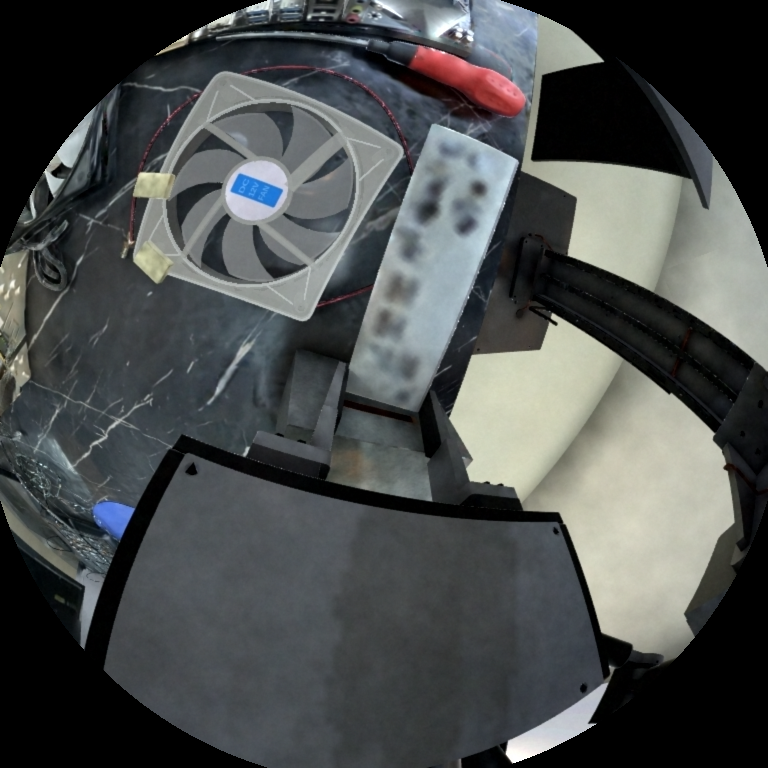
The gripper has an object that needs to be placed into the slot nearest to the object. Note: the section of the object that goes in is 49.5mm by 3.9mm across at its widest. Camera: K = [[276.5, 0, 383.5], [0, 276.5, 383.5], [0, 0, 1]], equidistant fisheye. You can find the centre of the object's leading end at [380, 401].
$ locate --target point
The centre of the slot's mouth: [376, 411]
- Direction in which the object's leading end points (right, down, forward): [-0.32, 0.86, 0.41]
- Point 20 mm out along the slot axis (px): [390, 385]

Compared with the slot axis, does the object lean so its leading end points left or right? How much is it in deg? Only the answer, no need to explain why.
7 degrees right

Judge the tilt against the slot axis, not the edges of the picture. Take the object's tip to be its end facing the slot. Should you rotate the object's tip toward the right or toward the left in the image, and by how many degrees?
Toward the left, 7°
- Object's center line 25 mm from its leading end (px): [394, 365]

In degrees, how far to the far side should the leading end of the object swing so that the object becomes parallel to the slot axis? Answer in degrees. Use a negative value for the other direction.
0

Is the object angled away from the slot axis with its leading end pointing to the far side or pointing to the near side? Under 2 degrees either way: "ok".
ok
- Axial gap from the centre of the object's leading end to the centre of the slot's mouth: 6.7 mm
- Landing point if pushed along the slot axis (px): [376, 409]

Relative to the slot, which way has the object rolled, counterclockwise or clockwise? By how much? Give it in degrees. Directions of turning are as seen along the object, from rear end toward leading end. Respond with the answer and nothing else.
15 degrees clockwise

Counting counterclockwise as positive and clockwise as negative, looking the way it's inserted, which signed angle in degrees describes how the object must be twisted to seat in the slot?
15°
